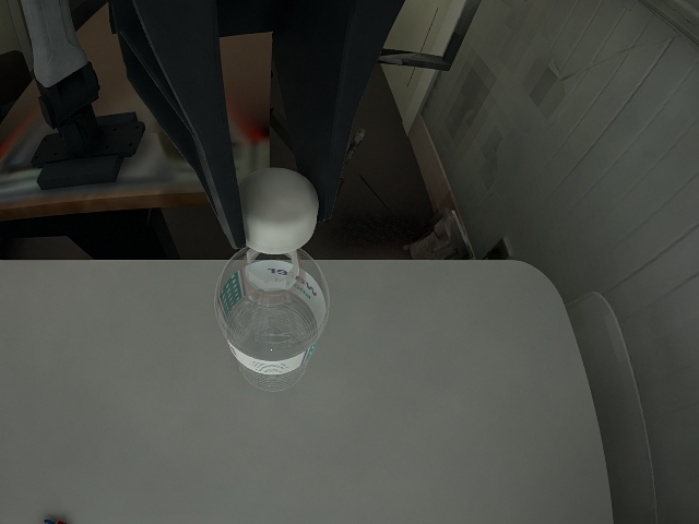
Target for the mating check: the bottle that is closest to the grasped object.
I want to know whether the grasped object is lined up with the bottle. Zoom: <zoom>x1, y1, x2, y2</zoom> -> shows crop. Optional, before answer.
<zoom>170, 160, 370, 360</zoom>
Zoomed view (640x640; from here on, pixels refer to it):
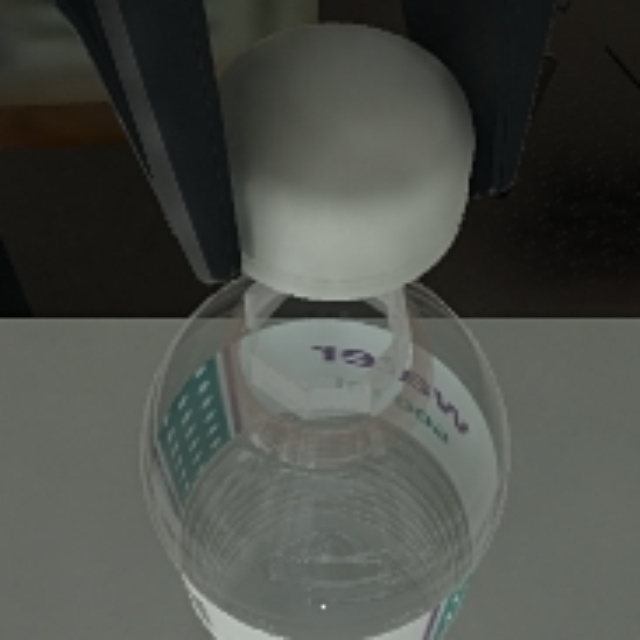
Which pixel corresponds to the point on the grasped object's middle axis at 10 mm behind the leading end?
[337, 126]
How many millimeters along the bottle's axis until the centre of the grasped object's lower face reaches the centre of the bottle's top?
33 mm
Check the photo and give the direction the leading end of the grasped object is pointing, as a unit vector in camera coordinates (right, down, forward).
[-0.22, 0.51, 0.83]
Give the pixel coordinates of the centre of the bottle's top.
[326, 314]
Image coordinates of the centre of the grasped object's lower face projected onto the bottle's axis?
[330, 162]
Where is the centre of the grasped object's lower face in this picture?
[333, 188]
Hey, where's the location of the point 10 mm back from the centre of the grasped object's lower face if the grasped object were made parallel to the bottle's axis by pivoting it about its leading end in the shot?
[336, 128]
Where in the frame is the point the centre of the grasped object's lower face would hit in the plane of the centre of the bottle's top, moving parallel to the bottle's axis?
[328, 336]
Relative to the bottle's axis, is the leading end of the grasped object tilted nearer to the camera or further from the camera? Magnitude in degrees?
2° nearer
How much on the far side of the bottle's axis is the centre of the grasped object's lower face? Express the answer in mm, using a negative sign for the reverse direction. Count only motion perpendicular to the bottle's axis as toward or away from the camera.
-3
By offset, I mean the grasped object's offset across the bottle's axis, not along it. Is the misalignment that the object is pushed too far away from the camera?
No
